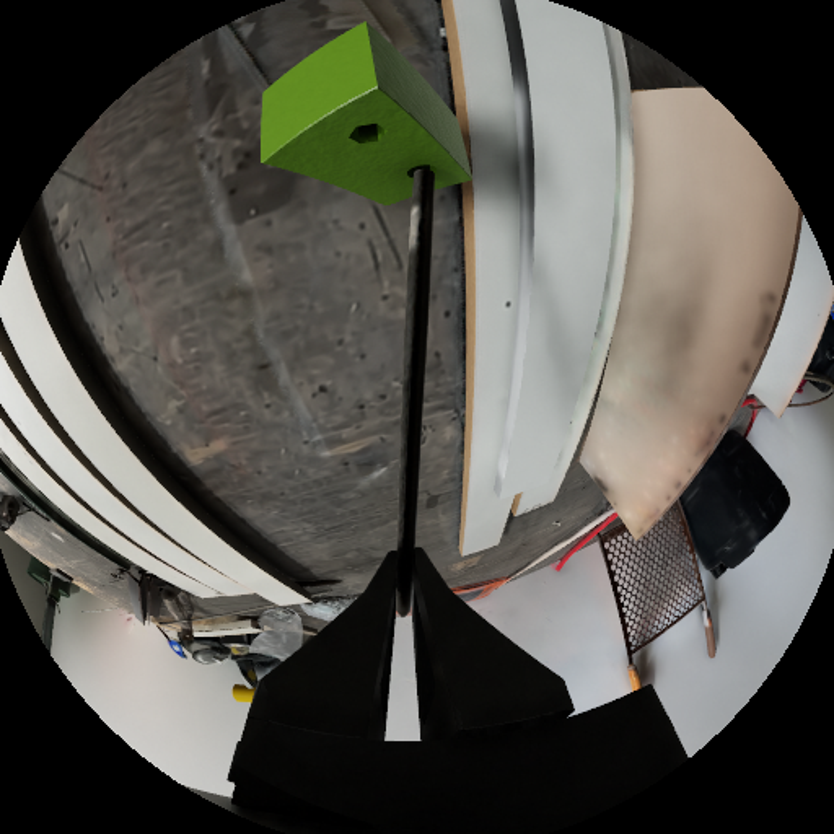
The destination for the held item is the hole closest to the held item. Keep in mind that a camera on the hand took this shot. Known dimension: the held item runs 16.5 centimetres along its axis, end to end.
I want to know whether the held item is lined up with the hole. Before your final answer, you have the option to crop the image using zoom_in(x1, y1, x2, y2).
zoom_in(340, 130, 510, 300)
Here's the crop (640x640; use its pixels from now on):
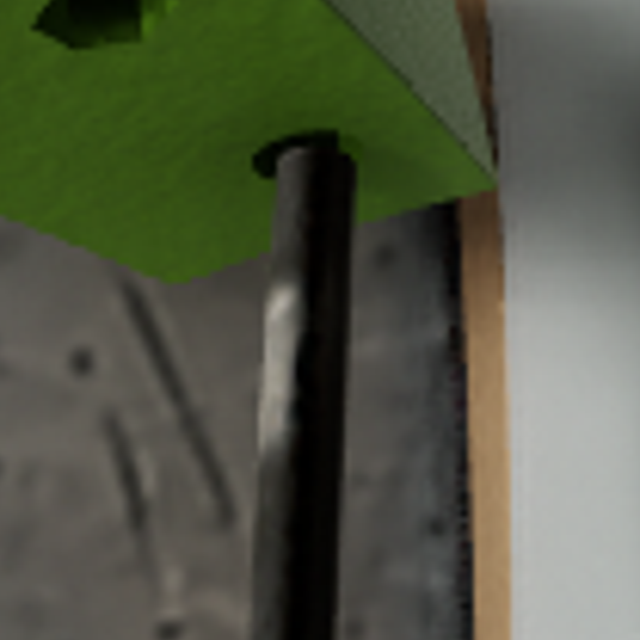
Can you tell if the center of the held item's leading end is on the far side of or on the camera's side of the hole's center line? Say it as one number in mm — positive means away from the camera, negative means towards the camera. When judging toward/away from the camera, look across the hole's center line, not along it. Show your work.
Leading end at (316,167), hole at (308,157)
Gap along the axis ≈ 3.5 mm
Pushed straight in, it lands at (310,135)
Its miss has a component of 21.3 px towards the camera
Scale that way ≈ 5.01 px/mm
Offset = 21.3 / 5.01 = 4.3 mm
=> -4.3
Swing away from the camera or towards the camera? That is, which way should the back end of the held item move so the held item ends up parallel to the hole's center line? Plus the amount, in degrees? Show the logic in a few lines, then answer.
If it were straight, the held item would be seen about 62° from end-on
It's seen about 55° from end-on
Its back end leans 62 - 55 = 7° towards the camera, so its leading end points away from the camera
=> away, 7°
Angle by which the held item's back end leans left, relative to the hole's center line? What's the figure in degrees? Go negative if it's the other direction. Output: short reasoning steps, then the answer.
Leading end at (316,167)
30 mm back along its center line: (299,465)
If it were straight, that would be at (370,474)
The difference has a component of 67.0 px left
At about 12.39 px/mm, that's 67.0 / 12.39 = 5.4 mm
Its back end leans asin(5.4 / 30) = 10° that way, so its leading end points right
=> 10
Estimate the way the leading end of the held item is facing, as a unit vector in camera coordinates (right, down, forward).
[0.05, -0.98, -0.19]
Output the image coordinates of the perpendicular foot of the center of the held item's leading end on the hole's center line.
(314,188)
